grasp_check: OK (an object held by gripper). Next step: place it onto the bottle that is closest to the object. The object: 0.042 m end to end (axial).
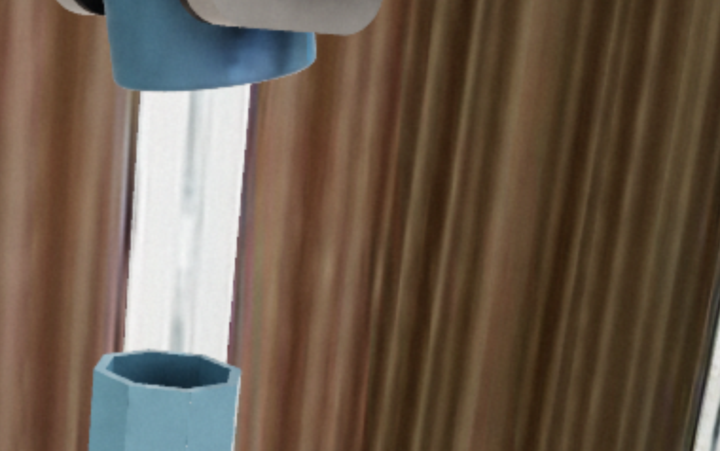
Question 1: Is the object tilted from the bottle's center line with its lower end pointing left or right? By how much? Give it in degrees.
11° right
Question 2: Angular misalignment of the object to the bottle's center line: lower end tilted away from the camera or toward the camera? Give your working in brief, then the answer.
If it were straight, the object would be seen about 88° from end-on
It's seen about 82° from end-on
Its rear end leans 88 - 82 = 6° toward the camera, so its lower end points away from the camera
Answer: away
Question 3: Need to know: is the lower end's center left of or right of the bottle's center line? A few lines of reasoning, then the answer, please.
Lower end at [214, 73], bottle at [168, 368]
Gap along the axis ≈ 36.4 mm
Pushed straight on, it lands at [189, 371]
Its miss has a component of 21.4 px right
Scale that way ≈ 8.03 px/mm
Offset = 21.4 / 8.03 = 2.7 mm
Answer: right
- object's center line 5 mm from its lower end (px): [210, 29]
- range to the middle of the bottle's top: 14.8 cm
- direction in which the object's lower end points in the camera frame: [0.11, 0.93, 0.34]
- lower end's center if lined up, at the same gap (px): [192, 71]
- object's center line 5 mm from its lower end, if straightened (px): [218, 29]
